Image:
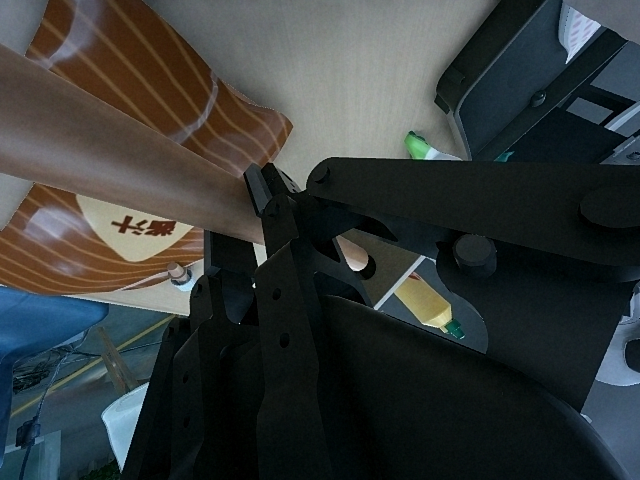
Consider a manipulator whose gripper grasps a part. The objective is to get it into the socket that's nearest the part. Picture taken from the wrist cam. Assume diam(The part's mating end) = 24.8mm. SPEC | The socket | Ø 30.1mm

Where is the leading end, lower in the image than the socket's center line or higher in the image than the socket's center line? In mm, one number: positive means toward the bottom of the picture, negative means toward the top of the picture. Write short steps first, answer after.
Leading end at (357, 259), socket at (362, 266)
Gap along the axis ≈ 23.6 mm
Pushed straight in, it lands at (364, 260)
Its miss has a component of 6.5 px toward the top of the picture
Scale that way ≈ 0.9 px/mm
Offset = 6.5 / 0.9 = 7.2 mm
Answer: -7.2
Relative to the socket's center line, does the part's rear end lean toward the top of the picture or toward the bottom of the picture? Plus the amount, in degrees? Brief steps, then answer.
Leading end at (357, 259)
50 mm back along its center line: (335, 249)
If it were straight, that would be at (334, 255)
The difference has a component of 5.7 px toward the top of the picture
At about 1.21 px/mm, that's 5.7 / 1.21 = 4.7 mm
Its rear end leans asin(4.7 / 50) = 5° that way, so its leading end points toward the bottom of the picture
Answer: Up, 5 deg
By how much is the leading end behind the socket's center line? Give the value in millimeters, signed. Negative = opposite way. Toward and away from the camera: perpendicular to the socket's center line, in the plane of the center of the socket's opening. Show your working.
Leading end at (357, 259), socket at (362, 266)
Gap along the axis ≈ 23.6 mm
Pushed straight in, it lands at (364, 260)
Its miss has a component of 1.4 px toward the viewer
Scale that way ≈ 0.86 px/mm
Offset = 1.4 / 0.86 = 1.6 mm
Answer: -1.6
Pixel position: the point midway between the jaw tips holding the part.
(247, 208)
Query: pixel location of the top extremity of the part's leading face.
(358, 247)
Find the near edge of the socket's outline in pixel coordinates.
(376, 268)
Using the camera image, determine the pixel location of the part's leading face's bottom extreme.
(355, 270)
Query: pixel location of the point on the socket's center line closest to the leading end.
(354, 266)
